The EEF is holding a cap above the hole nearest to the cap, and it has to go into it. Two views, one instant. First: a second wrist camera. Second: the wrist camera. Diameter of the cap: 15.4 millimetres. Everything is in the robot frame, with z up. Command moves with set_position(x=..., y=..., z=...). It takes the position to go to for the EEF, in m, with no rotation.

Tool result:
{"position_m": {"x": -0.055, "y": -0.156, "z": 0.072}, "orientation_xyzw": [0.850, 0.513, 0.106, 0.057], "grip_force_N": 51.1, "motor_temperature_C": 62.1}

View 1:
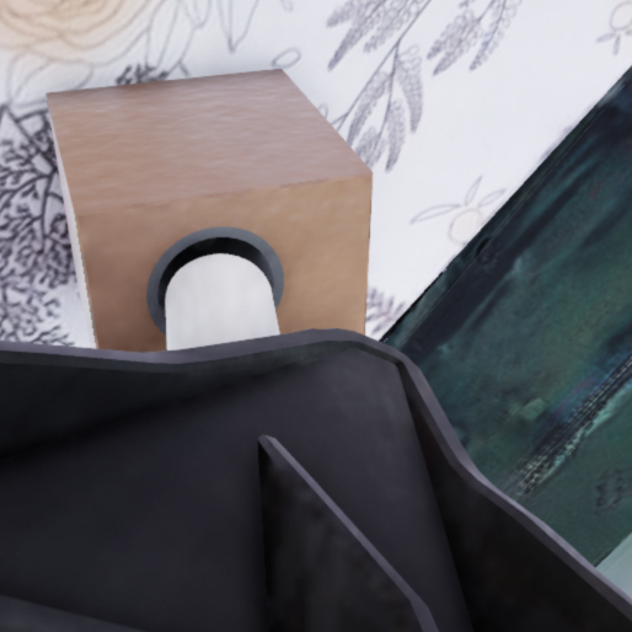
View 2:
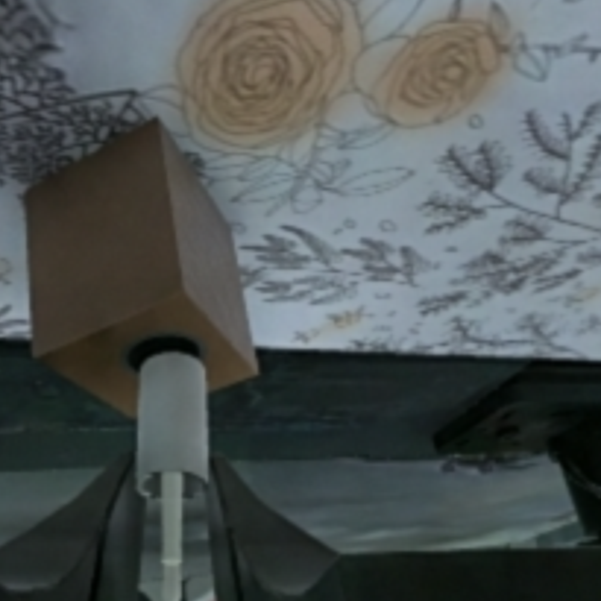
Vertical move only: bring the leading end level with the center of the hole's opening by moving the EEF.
set_position(x=-0.055, y=-0.156, z=0.067)

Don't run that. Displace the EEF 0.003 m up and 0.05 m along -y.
set_position(x=-0.055, y=-0.206, z=0.075)
